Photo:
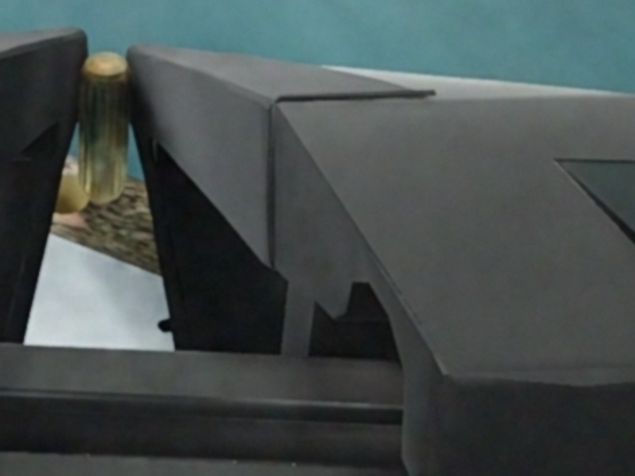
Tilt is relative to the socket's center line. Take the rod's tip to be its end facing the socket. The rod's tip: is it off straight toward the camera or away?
Toward, by 7°.
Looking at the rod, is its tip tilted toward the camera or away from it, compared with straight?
toward
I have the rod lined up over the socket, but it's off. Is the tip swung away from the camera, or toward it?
Toward the camera.
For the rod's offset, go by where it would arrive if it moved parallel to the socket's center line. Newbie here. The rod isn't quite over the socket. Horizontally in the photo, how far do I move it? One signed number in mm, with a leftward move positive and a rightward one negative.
+6.0 mm
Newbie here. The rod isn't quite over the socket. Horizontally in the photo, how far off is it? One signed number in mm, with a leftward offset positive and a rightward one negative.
-6.0 mm
